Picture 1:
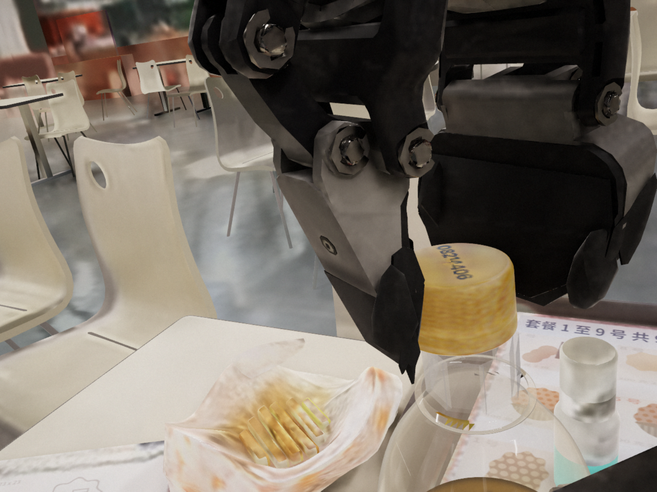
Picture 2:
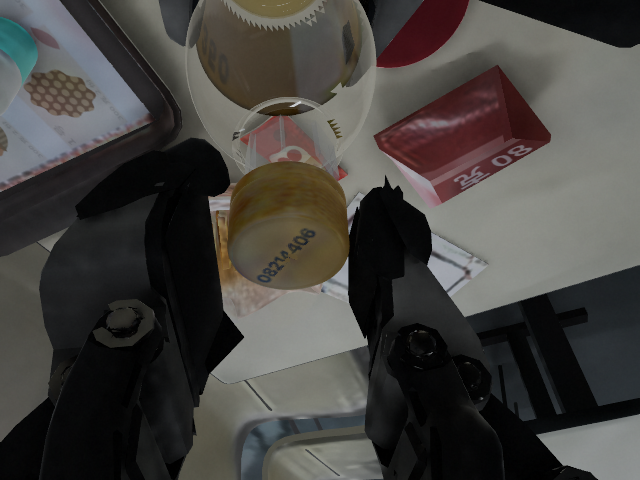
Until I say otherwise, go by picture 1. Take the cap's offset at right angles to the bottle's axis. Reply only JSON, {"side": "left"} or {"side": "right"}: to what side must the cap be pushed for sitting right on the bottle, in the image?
{"side": "right"}
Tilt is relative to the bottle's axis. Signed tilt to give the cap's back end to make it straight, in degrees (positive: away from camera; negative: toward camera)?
-3°
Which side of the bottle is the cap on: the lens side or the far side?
the far side
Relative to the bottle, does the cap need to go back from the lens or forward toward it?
Forward toward the lens, 4.2 mm.
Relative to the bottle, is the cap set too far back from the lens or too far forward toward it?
Too far back from the lens, 4.2 mm.
